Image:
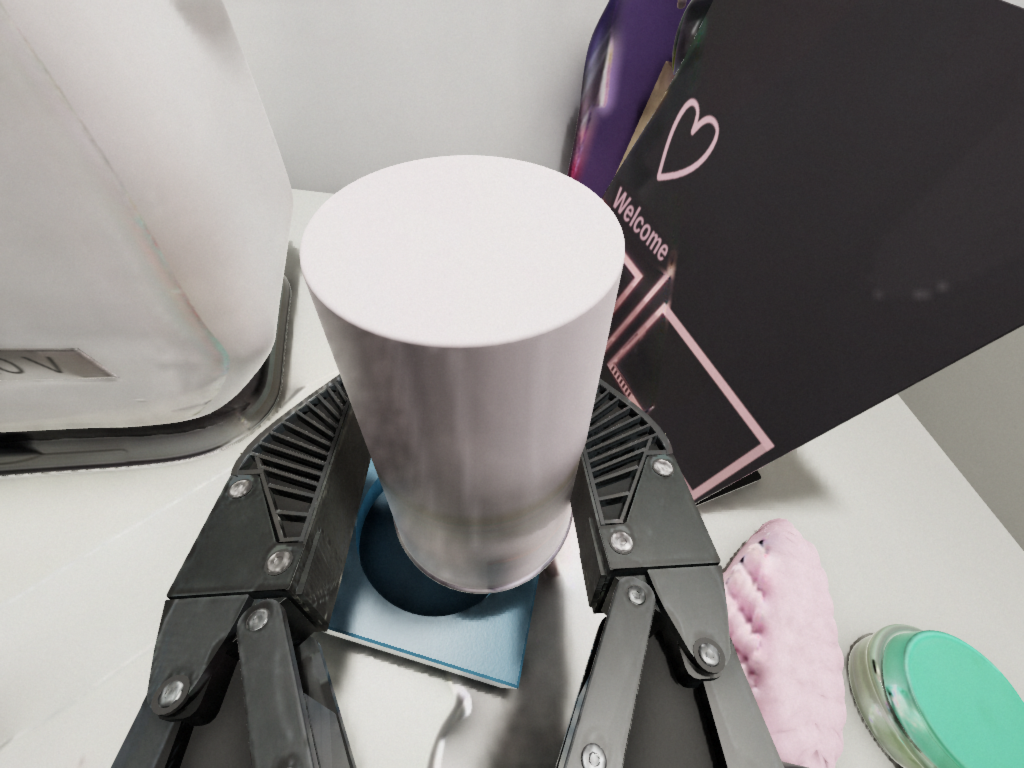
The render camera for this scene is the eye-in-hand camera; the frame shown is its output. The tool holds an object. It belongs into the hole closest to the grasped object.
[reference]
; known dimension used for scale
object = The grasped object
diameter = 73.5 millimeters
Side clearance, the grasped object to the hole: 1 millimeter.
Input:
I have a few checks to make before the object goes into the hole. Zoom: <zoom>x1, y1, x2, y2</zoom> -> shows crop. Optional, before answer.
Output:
<zoom>250, 120, 850, 720</zoom>
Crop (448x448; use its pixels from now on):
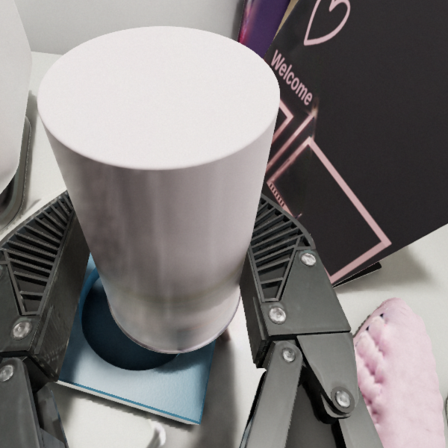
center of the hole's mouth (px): [141, 301]
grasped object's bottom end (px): [174, 279]
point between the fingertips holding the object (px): [172, 190]
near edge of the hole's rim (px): [114, 366]
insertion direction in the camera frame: [-0.23, 0.57, 0.78]
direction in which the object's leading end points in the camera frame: [-0.02, 0.60, 0.80]
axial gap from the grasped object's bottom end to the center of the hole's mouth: 36.3 mm
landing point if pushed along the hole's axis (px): [164, 299]
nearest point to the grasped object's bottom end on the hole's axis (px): [148, 280]
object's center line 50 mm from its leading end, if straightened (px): [196, 235]
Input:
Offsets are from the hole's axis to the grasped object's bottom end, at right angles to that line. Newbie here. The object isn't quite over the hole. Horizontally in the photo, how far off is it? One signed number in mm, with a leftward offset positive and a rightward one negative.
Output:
-12.8 mm
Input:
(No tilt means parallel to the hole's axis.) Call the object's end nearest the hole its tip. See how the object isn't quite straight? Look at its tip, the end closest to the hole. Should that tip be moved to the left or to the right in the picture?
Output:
Left
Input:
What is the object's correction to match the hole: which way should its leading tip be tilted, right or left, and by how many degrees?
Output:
Left, 11.8 degrees
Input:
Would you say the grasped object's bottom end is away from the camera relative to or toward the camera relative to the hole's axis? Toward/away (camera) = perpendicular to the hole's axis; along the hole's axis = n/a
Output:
away
